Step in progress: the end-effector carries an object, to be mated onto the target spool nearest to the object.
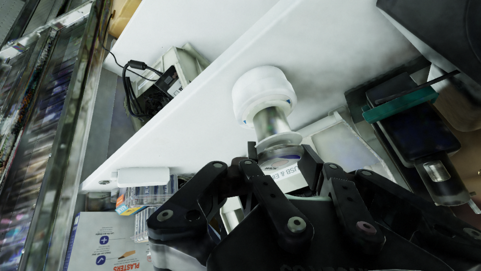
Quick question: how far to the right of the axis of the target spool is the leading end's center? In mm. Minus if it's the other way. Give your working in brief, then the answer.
Leading end at [276, 151], target spool at [277, 147]
Gap along the axis ≈ 0.8 mm
Pushed straight on, it lands at [275, 150]
Its miss has a component of 2.9 px to the left
Scale that way ≈ 1.2 px/mm
Offset = 2.9 / 1.2 = 2.4 mm
Answer: -2.4

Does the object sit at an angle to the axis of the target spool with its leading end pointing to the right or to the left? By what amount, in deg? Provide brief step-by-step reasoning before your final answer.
Leading end at [276, 151]
10 mm back along its center line: [279, 161]
If it were straight, that would be at [279, 161]
The difference has a component of 0.1 px to the left
At about 1.21 px/mm, that's 0.1 / 1.21 = 0.1 mm
Its tail end leans asin(0.1 / 10) = 1° that way, so its leading end points to the right
Answer: 1° right
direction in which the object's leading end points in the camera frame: [-0.20, -0.87, 0.46]
